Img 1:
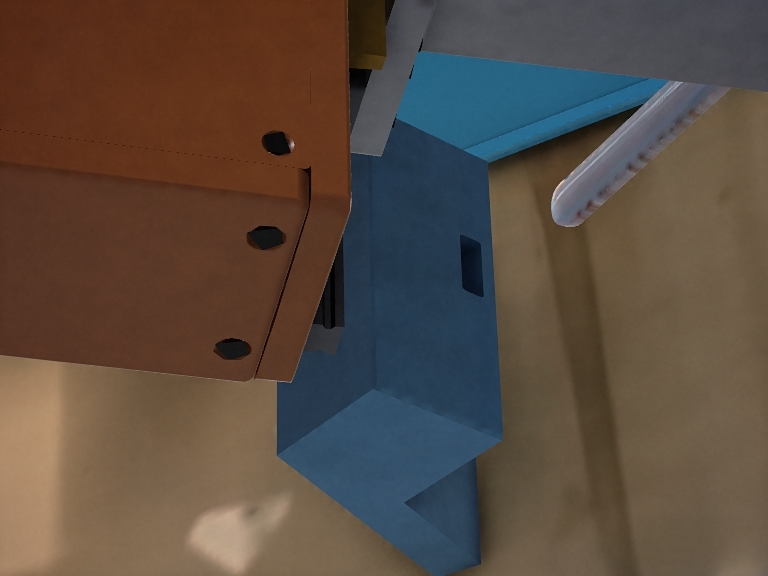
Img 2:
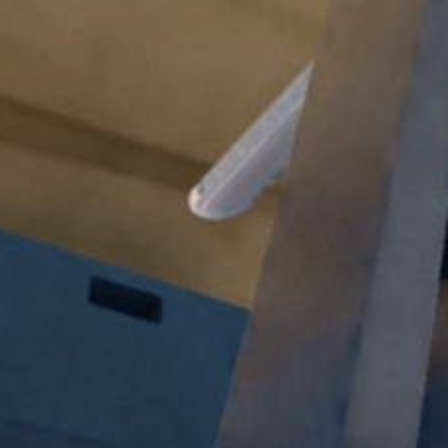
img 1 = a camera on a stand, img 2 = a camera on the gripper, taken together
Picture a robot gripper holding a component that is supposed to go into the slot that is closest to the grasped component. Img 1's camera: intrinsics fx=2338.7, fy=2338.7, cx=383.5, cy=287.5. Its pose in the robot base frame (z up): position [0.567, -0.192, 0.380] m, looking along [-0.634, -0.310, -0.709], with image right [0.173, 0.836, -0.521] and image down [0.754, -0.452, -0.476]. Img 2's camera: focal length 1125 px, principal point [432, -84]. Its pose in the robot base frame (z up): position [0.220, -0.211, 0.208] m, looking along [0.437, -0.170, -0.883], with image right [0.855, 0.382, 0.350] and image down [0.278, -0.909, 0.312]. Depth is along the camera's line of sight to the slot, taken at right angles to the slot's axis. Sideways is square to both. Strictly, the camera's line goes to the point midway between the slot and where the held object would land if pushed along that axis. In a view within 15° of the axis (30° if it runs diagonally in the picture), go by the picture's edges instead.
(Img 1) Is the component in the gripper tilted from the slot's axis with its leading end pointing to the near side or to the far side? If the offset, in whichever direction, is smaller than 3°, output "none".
none

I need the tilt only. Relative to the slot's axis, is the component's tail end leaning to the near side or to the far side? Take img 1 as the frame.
Near side

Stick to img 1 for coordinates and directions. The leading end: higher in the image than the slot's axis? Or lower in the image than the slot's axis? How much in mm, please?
Lower, 1 mm

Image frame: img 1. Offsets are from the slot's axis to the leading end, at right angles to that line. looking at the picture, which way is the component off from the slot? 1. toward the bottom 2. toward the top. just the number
1

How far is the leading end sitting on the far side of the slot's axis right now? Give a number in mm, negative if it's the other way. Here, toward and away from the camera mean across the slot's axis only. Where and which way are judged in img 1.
1

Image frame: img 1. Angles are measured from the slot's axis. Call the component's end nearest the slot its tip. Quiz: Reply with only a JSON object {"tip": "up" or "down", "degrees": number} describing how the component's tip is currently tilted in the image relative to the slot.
{"tip": "down", "degrees": 6}

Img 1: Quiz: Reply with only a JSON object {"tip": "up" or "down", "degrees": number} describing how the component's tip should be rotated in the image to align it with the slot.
{"tip": "up", "degrees": 6}

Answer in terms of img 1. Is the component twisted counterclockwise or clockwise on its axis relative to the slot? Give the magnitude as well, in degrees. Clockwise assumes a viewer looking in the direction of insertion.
Counterclockwise, 8°
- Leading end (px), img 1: [554, 215]
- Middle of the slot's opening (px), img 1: [471, 265]
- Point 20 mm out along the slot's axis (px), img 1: [539, 217]
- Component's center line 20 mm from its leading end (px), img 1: [618, 157]
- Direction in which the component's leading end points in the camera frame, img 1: [-0.54, 0.52, 0.66]
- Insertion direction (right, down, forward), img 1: [-0.62, 0.45, 0.64]
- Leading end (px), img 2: [205, 213]
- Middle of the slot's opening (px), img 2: [126, 300]
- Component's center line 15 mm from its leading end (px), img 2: [254, 162]
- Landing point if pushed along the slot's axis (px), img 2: [130, 293]
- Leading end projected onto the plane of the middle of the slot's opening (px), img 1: [477, 270]

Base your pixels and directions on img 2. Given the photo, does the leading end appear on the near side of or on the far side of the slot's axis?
Far side

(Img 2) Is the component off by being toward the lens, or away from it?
Away from the lens, 2 mm.
